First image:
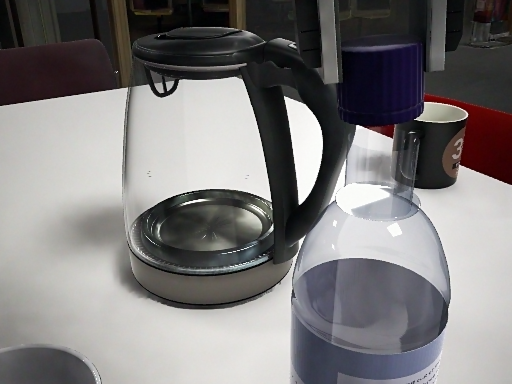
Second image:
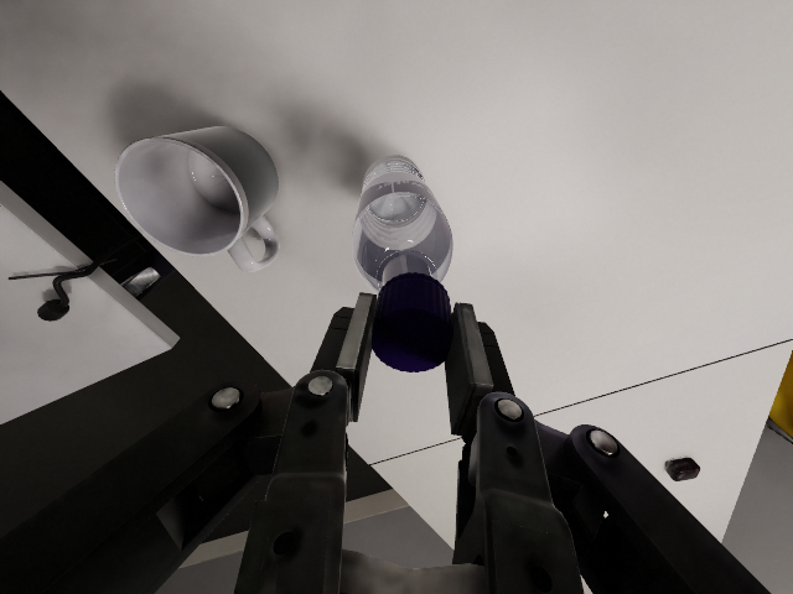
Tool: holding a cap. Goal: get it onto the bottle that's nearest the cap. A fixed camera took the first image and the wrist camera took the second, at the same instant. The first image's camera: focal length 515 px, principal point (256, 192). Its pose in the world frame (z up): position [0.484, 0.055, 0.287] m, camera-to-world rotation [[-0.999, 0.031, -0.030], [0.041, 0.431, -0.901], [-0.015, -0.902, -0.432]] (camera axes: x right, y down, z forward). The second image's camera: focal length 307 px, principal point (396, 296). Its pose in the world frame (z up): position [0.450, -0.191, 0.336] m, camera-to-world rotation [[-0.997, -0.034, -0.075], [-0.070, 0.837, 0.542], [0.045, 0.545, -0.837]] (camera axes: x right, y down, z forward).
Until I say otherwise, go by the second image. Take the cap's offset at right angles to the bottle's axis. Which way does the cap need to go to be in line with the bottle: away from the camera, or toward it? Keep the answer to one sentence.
It needs to go away from the camera.
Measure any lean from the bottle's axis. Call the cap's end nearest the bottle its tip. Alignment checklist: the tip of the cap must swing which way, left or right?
left
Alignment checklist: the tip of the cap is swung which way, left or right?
right
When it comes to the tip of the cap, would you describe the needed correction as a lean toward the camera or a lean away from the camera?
Toward
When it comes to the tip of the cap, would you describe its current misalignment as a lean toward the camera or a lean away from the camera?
Away
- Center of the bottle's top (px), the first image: (377, 198)
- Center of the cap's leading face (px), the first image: (380, 113)
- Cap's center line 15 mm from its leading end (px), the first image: (379, 71)
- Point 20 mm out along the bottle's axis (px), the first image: (382, 147)
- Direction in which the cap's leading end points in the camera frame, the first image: [0.13, 0.89, 0.43]
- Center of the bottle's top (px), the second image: (407, 279)
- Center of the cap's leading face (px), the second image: (413, 303)
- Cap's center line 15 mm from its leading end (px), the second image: (412, 325)
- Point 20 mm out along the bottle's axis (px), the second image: (410, 301)
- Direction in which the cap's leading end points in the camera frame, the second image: [0.07, -0.54, 0.84]
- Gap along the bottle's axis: 31 mm
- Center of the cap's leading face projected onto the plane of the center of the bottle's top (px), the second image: (407, 268)
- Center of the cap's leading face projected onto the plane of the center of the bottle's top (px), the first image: (372, 191)
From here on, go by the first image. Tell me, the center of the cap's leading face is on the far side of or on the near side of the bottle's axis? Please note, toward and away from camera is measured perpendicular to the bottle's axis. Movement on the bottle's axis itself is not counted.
Far side
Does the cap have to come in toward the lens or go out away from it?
in
